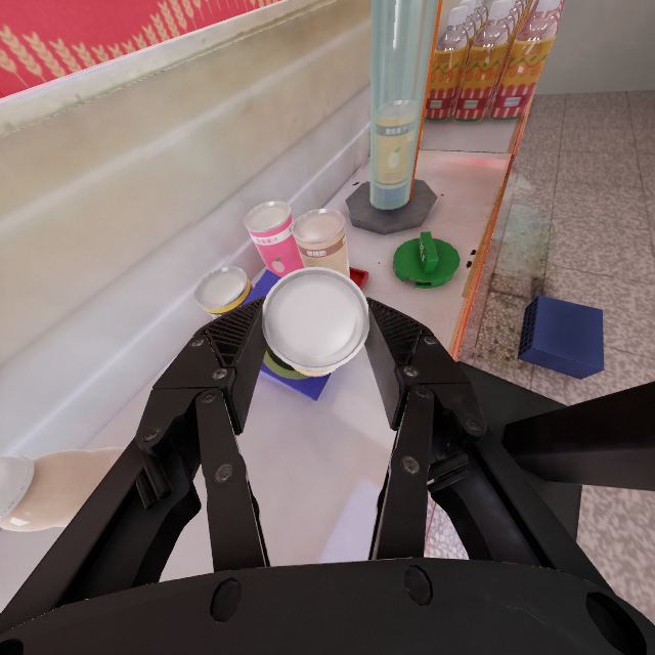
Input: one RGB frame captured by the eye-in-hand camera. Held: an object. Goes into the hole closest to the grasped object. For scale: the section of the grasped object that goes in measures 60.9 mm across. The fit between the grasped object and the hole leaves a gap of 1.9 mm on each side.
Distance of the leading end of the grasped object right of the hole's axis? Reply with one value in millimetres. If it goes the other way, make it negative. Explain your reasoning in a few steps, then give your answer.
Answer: Leading end at (315, 344), hole at (298, 337)
Gap along the axis ≈ 5.9 mm
Pushed straight in, it lands at (314, 345)
Its miss has a component of 16.6 px right
Scale that way ≈ 1.01 px/mm
Offset = 16.6 / 1.01 = 16.4 mm
Answer: 16.4

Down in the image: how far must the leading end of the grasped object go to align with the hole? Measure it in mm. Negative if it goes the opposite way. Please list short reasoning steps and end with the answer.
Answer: Leading end at (315, 344), hole at (298, 337)
Gap along the axis ≈ 5.9 mm
Pushed straight in, it lands at (314, 345)
Its miss has a component of 7.1 px down in the image
Scale that way ≈ 1.01 px/mm
Offset = 7.1 / 1.01 = 7.0 mm
Answer: -7.0

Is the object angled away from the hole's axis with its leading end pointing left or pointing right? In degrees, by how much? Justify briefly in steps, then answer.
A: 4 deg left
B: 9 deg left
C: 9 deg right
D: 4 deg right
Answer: Leading end at (315, 344)
50 mm back along its center line: (316, 333)
If it were straight, that would be at (326, 338)
The difference has a component of 10.4 px left
At about 1.31 px/mm, that's 10.4 / 1.31 = 7.9 mm
Its rear end leans asin(7.9 / 50) = 9° that way, so its leading end points right
Answer: C

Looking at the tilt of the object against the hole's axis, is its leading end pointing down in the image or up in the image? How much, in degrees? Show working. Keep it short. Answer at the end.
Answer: Leading end at (315, 344)
50 mm back along its center line: (316, 333)
If it were straight, that would be at (326, 338)
The difference has a component of 4.9 px up in the image
At about 1.32 px/mm, that's 4.9 / 1.32 = 3.7 mm
Its rear end leans asin(3.7 / 50) = 4° that way, so its leading end points down in the image
Answer: Down, 4 deg

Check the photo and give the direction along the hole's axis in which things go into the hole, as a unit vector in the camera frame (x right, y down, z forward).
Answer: [-0.21, 0.17, 0.96]
